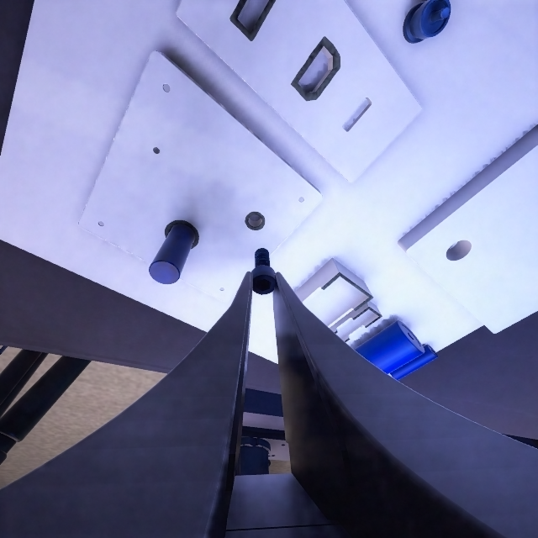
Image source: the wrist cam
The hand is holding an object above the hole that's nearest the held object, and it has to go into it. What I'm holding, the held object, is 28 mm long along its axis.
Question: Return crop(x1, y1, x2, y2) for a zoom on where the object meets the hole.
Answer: crop(210, 180, 320, 290)
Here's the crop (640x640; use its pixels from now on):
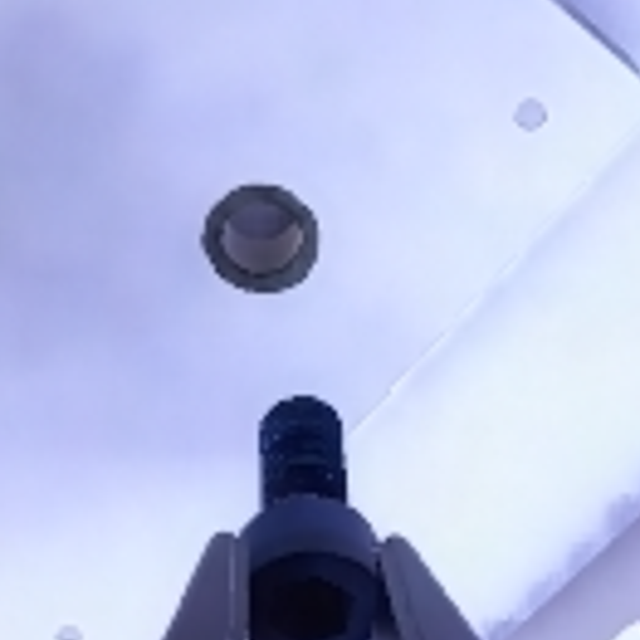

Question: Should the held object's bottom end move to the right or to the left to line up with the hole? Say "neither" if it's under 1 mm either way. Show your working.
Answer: Leading end at (300, 427), hole at (261, 240)
Gap along the axis ≈ 30.9 mm
Pushed straight in, it lands at (292, 285)
Its miss has a component of 28.9 px to the right
Scale that way ≈ 8.86 px/mm
Offset = 28.9 / 8.86 = 3.3 mm
So: Left

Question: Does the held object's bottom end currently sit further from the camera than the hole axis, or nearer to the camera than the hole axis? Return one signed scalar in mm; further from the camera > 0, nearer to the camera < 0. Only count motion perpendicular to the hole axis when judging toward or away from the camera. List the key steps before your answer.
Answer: Leading end at (300, 427), hole at (261, 240)
Gap along the axis ≈ 30.9 mm
Pushed straight in, it lands at (292, 285)
Its miss has a component of 46.3 px further from the camera
Scale that way ≈ 8.12 px/mm
Offset = 46.3 / 8.12 = 5.7 mm
So: 5.7
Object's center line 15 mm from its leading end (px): (305, 518)
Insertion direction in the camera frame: [-0.05, -0.57, 0.82]
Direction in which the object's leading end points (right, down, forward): [-0.05, -0.59, 0.81]
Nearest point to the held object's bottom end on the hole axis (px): (264, 377)
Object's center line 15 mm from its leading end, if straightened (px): (306, 516)
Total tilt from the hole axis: 1°
